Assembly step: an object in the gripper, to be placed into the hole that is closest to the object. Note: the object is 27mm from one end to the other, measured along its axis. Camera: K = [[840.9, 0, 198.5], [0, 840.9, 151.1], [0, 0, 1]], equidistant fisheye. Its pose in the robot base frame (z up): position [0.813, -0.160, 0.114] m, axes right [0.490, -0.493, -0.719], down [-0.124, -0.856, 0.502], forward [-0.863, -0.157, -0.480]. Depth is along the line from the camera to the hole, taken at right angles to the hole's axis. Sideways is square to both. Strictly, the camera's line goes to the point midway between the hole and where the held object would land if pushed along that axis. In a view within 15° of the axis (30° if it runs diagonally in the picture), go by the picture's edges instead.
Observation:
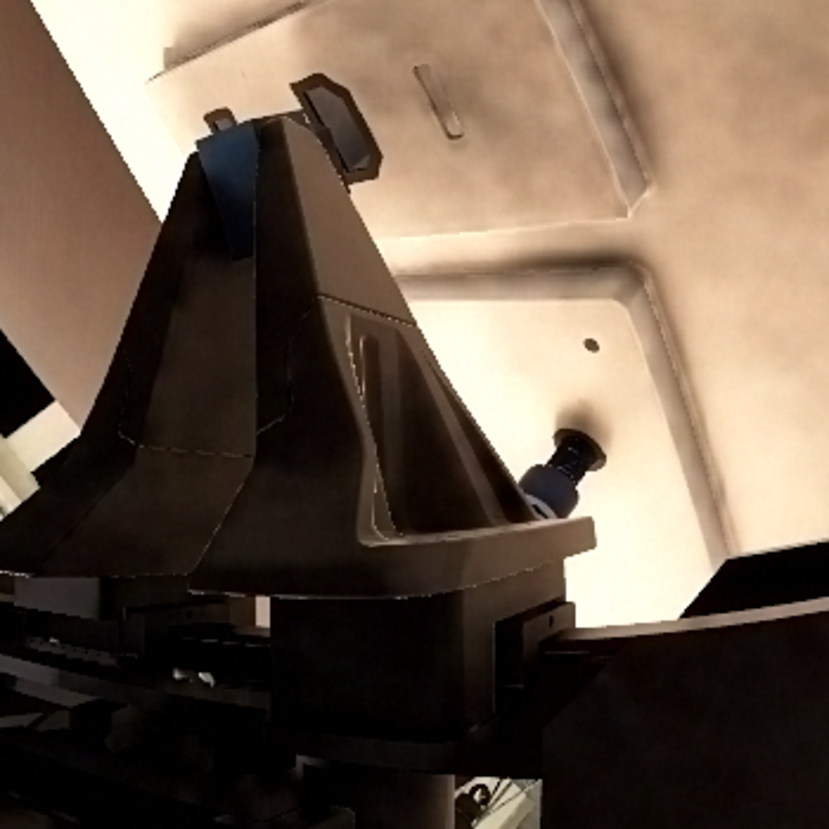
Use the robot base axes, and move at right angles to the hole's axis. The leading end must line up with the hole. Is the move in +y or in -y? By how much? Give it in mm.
+y, 2.9 mm
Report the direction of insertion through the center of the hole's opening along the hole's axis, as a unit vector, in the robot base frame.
[0.00, 0.00, -1.00]
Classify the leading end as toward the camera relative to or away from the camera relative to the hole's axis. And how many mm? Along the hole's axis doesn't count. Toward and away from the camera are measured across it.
toward, 1.4 mm
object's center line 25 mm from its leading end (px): (247, 190)
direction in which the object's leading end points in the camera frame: [0.60, -0.14, 0.78]
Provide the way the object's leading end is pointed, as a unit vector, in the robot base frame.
[-0.36, -0.30, -0.88]
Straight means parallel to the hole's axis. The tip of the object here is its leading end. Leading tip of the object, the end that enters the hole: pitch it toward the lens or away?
Toward the lens
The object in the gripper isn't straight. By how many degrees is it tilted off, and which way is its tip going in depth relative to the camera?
26°, tip away from the camera
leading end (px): (322, 166)
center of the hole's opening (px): (340, 129)
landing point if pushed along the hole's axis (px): (354, 140)
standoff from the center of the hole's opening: 9.6 mm
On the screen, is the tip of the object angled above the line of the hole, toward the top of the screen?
No
